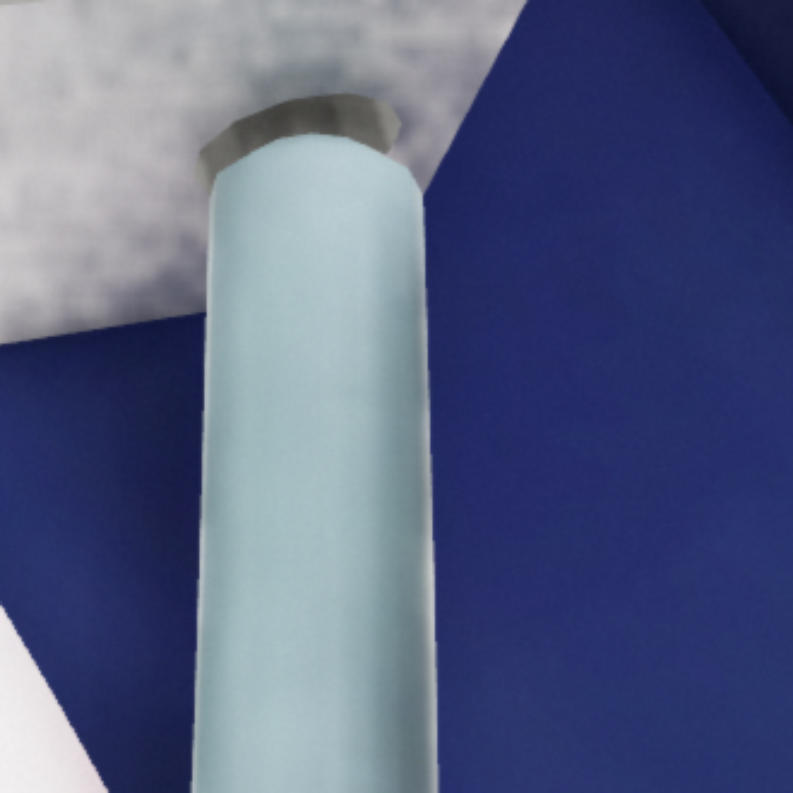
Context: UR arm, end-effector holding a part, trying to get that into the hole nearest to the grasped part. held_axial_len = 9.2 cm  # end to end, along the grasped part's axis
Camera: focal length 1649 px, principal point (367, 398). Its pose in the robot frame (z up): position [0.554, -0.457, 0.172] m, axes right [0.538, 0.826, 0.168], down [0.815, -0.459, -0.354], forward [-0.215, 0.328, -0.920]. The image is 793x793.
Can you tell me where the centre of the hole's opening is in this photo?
(297, 150)

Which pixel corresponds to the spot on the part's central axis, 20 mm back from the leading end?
(314, 386)

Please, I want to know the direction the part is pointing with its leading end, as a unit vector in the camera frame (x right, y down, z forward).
[0.00, -0.93, 0.38]

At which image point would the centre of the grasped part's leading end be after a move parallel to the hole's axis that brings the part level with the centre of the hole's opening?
(305, 129)

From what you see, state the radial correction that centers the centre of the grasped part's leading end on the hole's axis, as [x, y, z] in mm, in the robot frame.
[-0.1, -0.2, -3.6]

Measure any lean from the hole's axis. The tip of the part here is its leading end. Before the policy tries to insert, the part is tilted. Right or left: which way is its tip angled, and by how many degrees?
Right, 15 degrees

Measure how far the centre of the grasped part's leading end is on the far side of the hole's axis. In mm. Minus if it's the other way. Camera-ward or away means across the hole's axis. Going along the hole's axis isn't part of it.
-3.4

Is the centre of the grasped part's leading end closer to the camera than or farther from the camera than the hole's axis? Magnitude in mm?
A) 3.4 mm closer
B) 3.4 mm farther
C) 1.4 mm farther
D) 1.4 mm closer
A

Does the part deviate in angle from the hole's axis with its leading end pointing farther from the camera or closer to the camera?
Farther

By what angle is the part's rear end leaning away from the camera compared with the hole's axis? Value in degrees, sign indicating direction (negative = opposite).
-5

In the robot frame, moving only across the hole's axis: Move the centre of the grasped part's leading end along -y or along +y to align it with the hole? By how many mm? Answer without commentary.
0.2 mm -y

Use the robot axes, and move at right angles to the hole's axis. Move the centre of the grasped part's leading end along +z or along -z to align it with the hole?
-z

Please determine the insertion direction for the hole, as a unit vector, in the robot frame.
[-0.95, 0.30, 0.00]

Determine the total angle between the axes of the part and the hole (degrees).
16
